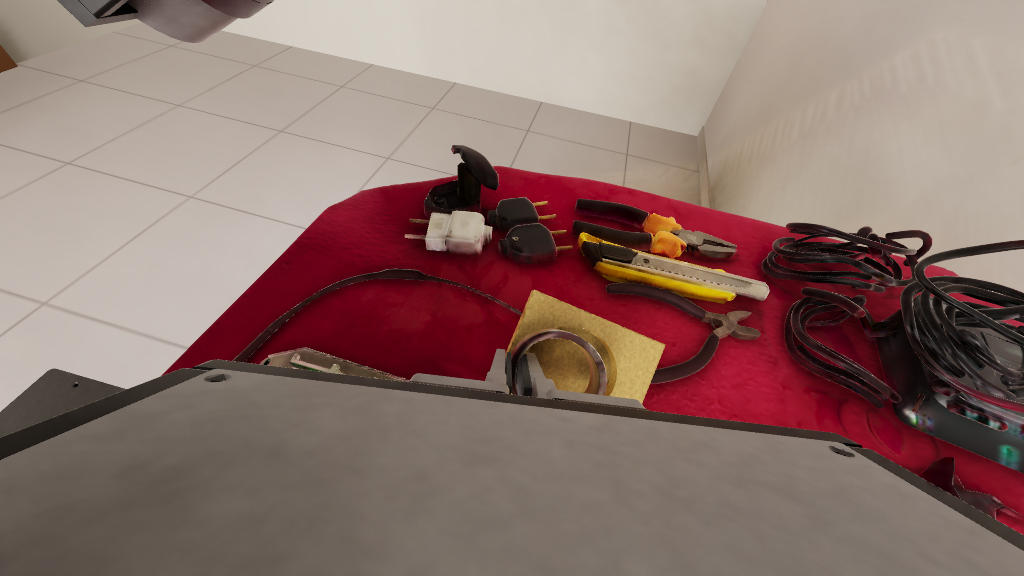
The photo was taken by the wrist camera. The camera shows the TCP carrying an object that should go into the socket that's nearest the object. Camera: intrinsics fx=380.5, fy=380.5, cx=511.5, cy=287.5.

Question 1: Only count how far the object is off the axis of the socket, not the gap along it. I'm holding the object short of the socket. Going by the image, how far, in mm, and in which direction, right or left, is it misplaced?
9.8 mm, left

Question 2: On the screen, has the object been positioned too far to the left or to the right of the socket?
It has been positioned too far to the left.

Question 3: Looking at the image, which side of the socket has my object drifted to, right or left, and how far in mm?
Left, 9.8 mm
